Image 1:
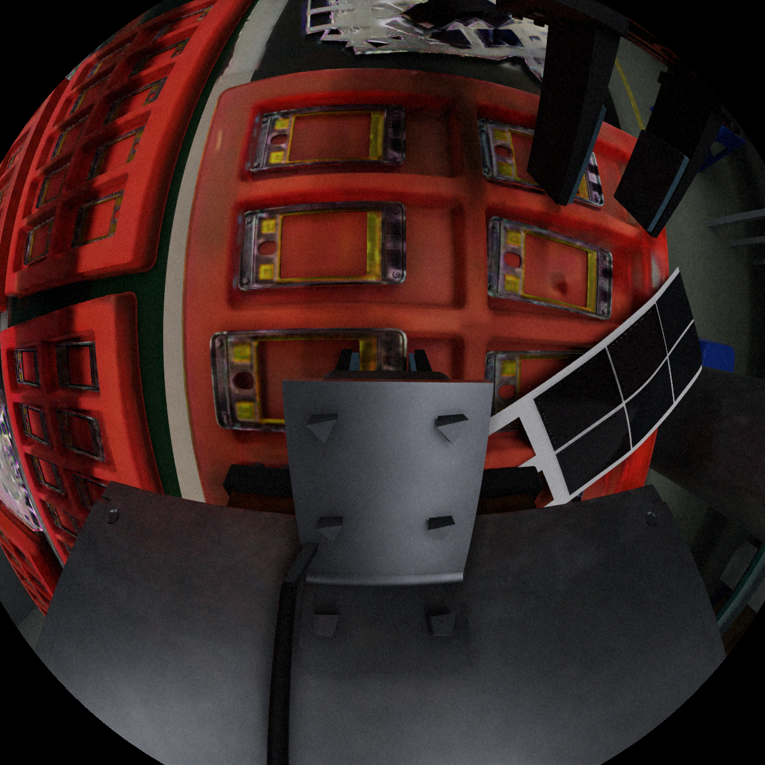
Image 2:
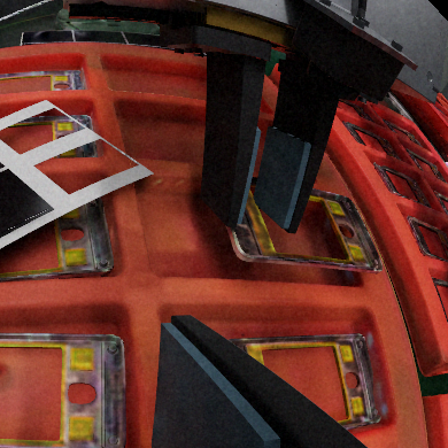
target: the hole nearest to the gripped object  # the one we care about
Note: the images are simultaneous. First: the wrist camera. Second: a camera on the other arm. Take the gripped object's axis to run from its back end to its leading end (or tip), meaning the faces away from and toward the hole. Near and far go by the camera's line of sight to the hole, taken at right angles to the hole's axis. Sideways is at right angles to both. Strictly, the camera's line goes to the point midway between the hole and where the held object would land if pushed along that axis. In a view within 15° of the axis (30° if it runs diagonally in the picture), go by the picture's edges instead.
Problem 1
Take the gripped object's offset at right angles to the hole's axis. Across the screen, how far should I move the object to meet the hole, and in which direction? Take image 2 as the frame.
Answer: 17.1 mm to the left

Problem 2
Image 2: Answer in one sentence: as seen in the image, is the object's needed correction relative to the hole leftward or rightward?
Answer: Its needed correction is leftward.

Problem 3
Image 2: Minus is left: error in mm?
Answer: 17.1 mm
